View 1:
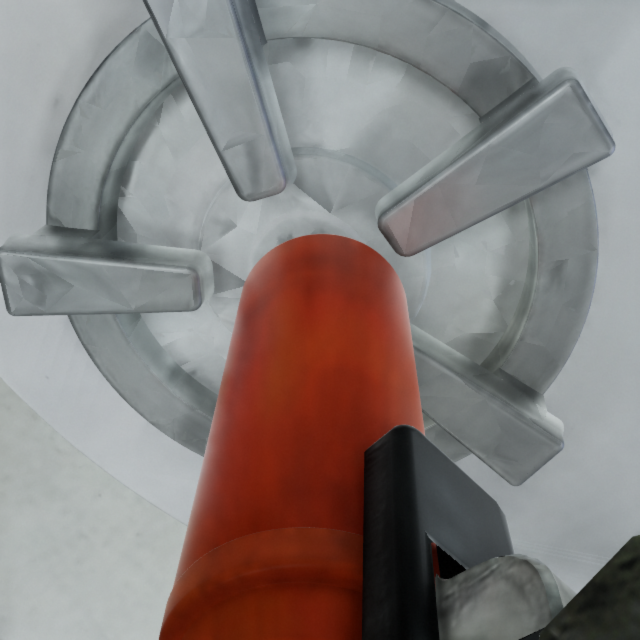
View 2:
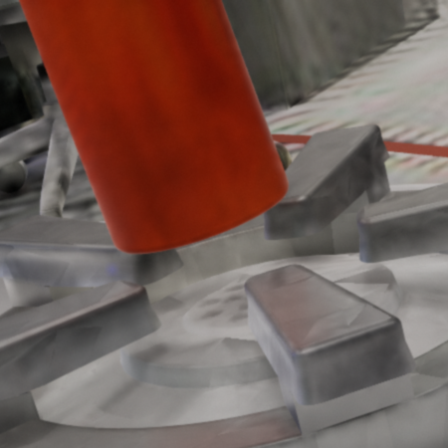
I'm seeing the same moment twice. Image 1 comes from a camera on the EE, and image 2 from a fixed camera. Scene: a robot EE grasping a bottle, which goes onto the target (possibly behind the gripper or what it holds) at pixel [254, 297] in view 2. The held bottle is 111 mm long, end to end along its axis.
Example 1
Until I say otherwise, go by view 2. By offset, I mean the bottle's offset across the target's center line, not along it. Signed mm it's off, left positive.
5.7 mm
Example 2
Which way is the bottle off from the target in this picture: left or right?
left
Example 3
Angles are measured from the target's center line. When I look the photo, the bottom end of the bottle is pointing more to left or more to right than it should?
right
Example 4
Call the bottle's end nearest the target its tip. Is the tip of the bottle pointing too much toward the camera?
Yes
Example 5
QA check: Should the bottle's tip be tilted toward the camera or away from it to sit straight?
The tip should be tilted 3° away from the camera.
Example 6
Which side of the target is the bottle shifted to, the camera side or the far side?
The far side, 1.4 mm.
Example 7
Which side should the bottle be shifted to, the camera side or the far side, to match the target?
The camera side, 1.4 mm.
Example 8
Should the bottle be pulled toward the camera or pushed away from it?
pulled
